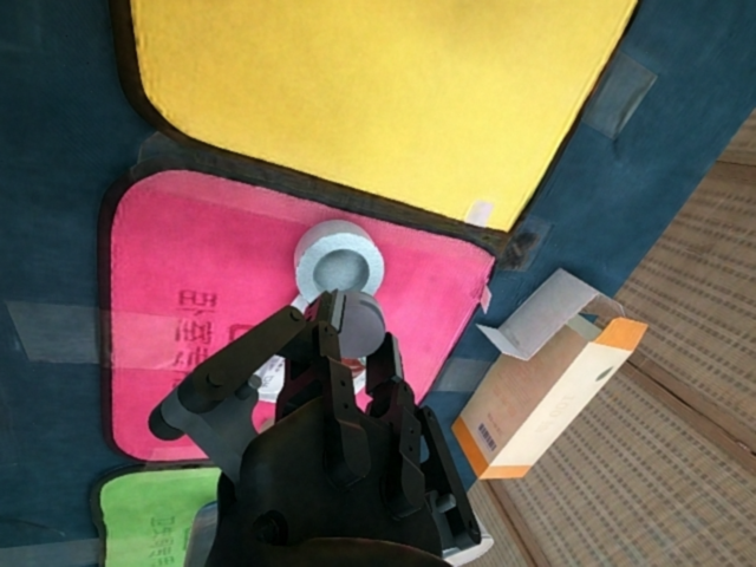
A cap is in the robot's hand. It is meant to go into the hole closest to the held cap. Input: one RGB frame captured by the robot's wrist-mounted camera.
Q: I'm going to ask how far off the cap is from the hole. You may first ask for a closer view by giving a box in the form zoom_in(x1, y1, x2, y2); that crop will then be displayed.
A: zoom_in(260, 210, 430, 380)
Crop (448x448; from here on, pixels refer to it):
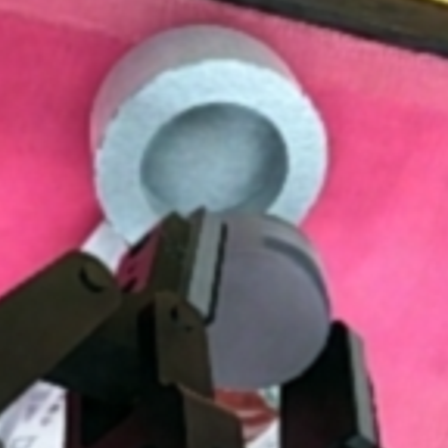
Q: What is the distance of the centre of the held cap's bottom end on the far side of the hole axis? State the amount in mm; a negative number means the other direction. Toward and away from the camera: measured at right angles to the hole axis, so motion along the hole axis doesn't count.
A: 14.7
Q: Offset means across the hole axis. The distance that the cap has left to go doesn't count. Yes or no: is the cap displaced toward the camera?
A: No
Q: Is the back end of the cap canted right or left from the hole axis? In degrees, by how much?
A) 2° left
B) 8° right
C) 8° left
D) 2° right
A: C
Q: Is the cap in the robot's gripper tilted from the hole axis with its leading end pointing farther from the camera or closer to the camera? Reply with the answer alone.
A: farther
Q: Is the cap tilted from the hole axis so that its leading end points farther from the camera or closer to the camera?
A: farther
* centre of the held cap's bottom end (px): (244, 281)
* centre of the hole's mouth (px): (216, 171)
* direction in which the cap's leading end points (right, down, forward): [-0.11, -0.41, 0.91]
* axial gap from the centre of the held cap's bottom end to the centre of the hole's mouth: 30.5 mm
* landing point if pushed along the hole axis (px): (222, 217)
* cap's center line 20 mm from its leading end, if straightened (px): (263, 332)
